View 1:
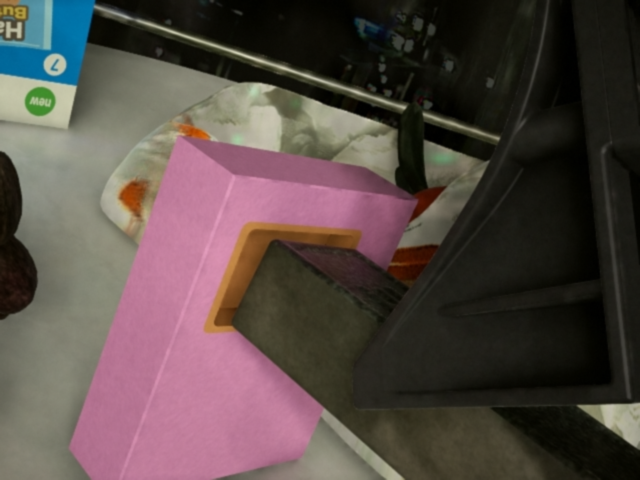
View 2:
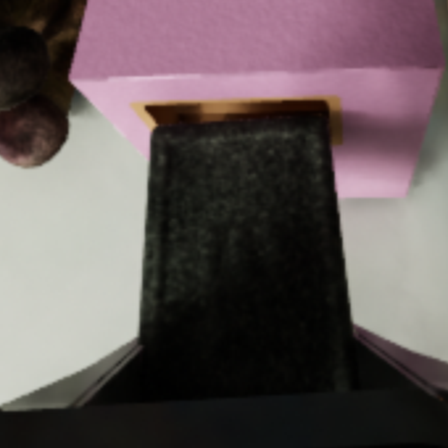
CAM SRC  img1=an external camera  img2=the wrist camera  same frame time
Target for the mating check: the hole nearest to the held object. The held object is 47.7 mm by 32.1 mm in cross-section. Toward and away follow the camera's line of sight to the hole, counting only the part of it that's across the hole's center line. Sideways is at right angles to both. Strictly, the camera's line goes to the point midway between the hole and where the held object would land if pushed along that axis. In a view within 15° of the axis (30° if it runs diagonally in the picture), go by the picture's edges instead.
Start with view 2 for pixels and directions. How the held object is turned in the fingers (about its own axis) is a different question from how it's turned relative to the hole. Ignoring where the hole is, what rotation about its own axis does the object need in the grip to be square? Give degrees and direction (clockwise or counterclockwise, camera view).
4° clockwise

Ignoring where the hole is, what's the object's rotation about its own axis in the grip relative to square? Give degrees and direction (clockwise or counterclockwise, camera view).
4° counterclockwise

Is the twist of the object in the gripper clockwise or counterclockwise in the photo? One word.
counterclockwise

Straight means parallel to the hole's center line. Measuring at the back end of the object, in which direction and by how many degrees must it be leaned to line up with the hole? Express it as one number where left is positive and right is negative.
+4°

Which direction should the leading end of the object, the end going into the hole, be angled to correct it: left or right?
right

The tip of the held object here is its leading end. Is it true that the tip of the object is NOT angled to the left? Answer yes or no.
no

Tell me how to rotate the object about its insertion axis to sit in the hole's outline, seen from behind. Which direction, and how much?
Counterclockwise, 5 degrees

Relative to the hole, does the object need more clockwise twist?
No.
